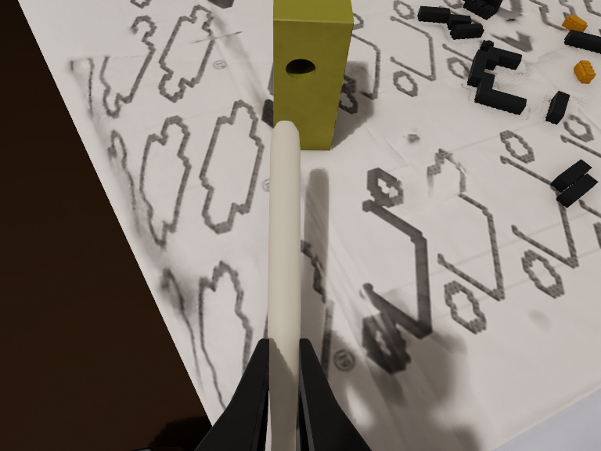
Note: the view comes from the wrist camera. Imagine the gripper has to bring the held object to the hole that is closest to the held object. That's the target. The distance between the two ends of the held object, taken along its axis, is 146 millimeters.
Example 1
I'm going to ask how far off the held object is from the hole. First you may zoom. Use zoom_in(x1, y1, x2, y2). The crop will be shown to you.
zoom_in(150, 0, 410, 260)
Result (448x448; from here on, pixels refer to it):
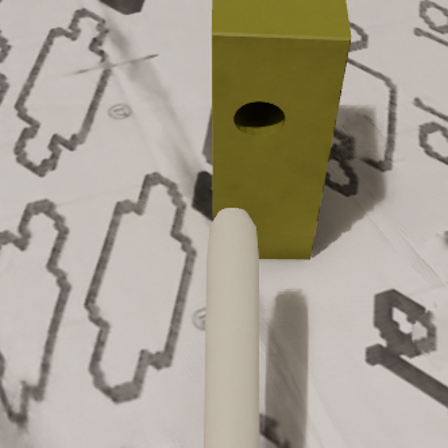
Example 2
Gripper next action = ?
Tilt the held object's rear end 13° closer to the camera, pivoting on its leading end. Shift the held object 7.2 mm right and 0.7 mm closer to the camera. Then push it straight in.
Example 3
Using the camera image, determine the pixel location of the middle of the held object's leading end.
(233, 213)
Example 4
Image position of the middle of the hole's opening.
(259, 119)
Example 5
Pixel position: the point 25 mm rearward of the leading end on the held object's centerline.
(232, 310)
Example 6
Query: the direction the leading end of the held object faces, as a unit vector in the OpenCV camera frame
[-0.01, -0.96, 0.28]
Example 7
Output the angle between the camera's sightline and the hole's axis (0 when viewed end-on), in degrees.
39
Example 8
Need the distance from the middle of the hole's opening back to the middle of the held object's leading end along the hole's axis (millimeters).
32.6
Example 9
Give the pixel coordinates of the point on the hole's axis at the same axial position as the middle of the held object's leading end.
(262, 210)
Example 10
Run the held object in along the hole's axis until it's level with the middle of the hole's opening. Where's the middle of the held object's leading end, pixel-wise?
(232, 122)
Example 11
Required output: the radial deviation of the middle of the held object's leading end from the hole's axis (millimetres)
7.2
